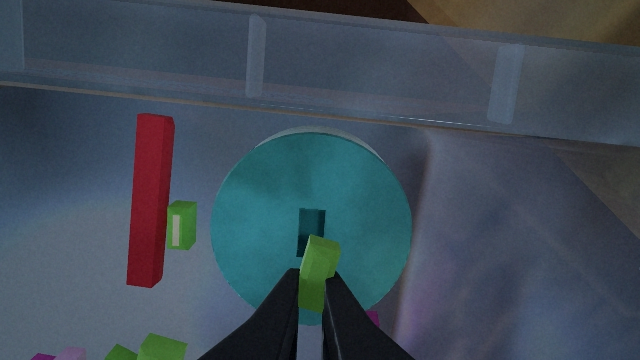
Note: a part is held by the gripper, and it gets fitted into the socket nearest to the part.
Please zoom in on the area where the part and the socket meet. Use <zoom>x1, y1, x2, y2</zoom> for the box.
<zoom>250, 170, 390, 310</zoom>
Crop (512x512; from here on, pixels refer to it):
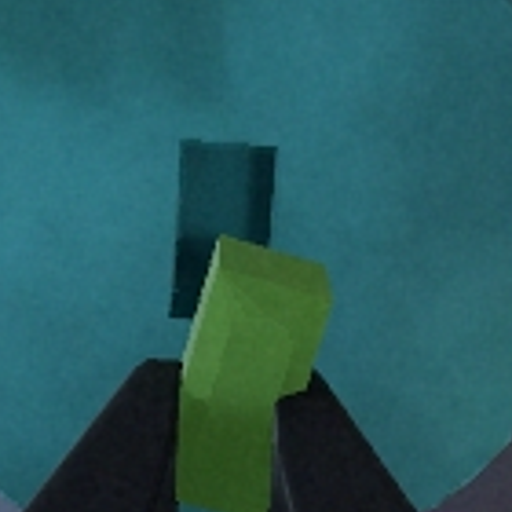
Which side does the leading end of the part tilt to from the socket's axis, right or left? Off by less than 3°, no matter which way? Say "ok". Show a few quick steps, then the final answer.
Leading end at [240, 354]
10 mm back along its center line: [240, 399]
If it were straight, that would be at [237, 413]
The difference has a component of 2.1 px right
At about 15.08 px/mm, that's 2.1 / 15.08 = 0.1 mm
Its tail end leans asin(0.1 / 10) = 1° that way, so its leading end points left
Answer: ok
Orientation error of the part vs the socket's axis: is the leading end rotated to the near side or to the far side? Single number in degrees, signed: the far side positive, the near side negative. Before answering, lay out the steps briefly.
Leading end at [240, 354]
10 mm back along its center line: [240, 399]
If it were straight, that would be at [237, 413]
The difference has a component of 13.8 px to the near side
At about 14.08 px/mm, that's 13.8 / 14.08 = 1.0 mm
Its tail end leans asin(1.0 / 10) = 6° that way, so its leading end points to the far side
Answer: 6
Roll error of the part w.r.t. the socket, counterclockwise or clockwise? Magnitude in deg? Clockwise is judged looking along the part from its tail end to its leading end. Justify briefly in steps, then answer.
Across its leading end, its midline runs from [188, 339] to [293, 369]
Matched to the socket, that would run from [186, 350] to [295, 358]
So it's rolled about 12° clockwise
Answer: clockwise, 12°
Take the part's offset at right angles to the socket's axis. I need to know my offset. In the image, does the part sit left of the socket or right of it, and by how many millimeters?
Right of it, 2.2 mm
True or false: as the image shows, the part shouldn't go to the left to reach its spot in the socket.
False
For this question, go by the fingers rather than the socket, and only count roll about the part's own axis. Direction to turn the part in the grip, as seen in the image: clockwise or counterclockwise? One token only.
counterclockwise
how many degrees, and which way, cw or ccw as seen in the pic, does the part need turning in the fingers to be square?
14° ccw
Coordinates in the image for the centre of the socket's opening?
[222, 233]
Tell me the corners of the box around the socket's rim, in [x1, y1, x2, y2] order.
[168, 139, 278, 325]
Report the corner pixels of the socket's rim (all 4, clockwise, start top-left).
[180, 139], [278, 146], [263, 325], [168, 318]
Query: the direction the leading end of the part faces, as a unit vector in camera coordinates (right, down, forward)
[-0.01, -0.10, 0.99]
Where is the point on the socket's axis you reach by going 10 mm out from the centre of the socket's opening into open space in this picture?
[218, 271]
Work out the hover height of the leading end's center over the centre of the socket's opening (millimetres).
27.5 mm
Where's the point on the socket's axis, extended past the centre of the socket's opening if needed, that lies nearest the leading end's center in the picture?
[210, 354]
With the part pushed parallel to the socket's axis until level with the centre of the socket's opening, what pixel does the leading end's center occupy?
[247, 233]
